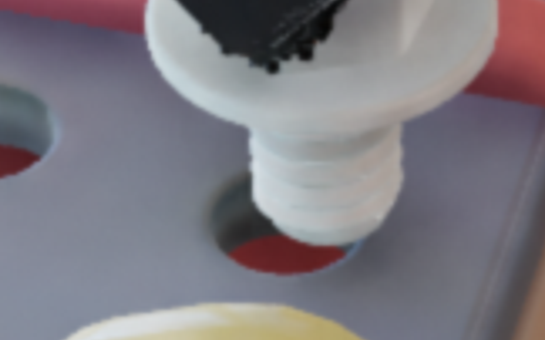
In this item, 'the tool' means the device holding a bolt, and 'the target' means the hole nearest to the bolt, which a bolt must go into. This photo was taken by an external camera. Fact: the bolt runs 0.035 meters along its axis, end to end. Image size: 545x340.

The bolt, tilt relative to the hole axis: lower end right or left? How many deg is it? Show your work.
Lower end at (328, 202)
20 mm back along its center line: (322, 48)
If it were straight, that would be at (325, 50)
The difference has a component of 2.2 px left
At about 10.24 px/mm, that's 2.2 / 10.24 = 0.2 mm
Its upper end leans asin(0.2 / 20) = 1° that way, so its lower end points right
So: 1° right
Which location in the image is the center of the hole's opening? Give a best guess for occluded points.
(286, 220)
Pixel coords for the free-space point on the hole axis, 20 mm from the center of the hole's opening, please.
(281, 70)
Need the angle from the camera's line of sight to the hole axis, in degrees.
48
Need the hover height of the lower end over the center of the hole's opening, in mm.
3.6
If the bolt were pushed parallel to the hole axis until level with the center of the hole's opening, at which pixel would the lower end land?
(329, 229)
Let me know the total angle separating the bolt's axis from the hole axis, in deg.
1
